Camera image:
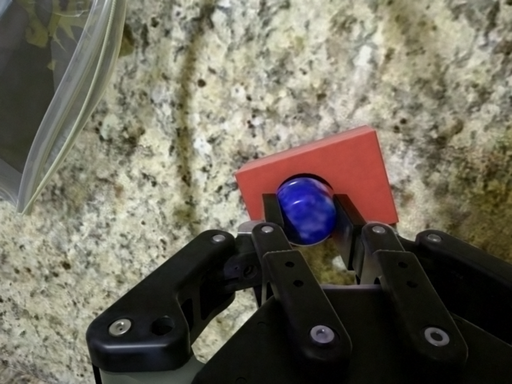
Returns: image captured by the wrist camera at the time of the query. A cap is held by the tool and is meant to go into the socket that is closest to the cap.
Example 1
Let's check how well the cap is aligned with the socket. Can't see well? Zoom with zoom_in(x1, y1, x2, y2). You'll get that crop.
zoom_in(240, 110, 380, 250)
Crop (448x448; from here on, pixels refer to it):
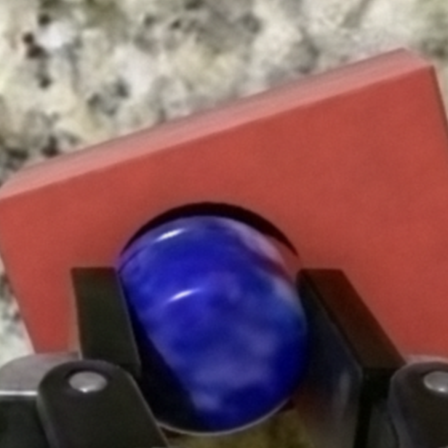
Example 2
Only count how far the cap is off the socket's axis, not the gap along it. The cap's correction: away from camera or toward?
Away from the camera.
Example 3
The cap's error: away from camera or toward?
Toward the camera.
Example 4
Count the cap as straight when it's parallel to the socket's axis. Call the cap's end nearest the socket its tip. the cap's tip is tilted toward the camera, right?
yes
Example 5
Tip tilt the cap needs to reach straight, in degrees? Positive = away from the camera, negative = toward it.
+14°
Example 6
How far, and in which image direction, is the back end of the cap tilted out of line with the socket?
12° to the right
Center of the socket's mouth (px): [208, 297]
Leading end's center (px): [197, 297]
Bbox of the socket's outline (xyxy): [111, 202, 308, 388]
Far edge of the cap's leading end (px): [183, 372]
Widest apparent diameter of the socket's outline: 198 px
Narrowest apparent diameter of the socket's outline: 185 px
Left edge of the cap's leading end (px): [104, 296]
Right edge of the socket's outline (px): [308, 310]
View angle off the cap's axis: 34°
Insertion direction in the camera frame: [0.17, -0.27, 0.95]
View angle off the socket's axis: 18°
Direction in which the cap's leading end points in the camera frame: [-0.02, -0.51, 0.86]
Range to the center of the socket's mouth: 18.7 cm
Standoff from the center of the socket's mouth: 9.9 mm
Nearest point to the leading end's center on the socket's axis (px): [206, 315]
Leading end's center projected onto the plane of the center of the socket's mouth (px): [199, 280]
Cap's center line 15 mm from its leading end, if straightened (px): [192, 327]
